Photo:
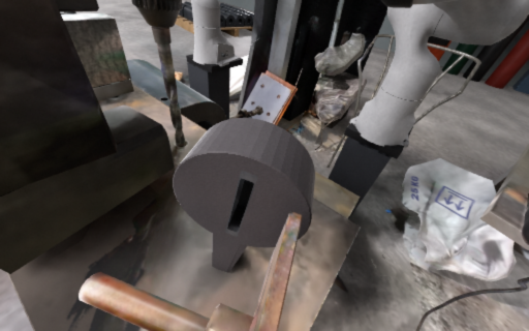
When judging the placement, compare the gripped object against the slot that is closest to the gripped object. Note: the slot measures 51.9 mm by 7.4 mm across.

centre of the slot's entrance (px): (238, 209)
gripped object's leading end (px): (284, 239)
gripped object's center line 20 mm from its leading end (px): (275, 275)
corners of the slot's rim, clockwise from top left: (240, 177), (254, 182), (237, 232), (227, 228)
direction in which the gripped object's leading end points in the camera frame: [0.29, -0.60, 0.74]
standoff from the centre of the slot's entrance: 9.9 mm
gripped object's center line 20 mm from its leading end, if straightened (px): (277, 276)
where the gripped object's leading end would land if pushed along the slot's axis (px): (287, 223)
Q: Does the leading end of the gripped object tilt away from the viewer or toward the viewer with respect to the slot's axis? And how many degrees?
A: 1° away
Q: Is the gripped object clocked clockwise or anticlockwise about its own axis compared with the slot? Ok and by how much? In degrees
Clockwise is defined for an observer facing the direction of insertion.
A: 5° anticlockwise
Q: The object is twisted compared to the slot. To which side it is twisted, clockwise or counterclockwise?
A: Counterclockwise
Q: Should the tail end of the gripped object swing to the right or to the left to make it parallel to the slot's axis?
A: right
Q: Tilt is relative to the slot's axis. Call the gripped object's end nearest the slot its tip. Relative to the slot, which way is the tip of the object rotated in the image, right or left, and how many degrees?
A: Right, 3 degrees
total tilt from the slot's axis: 4°
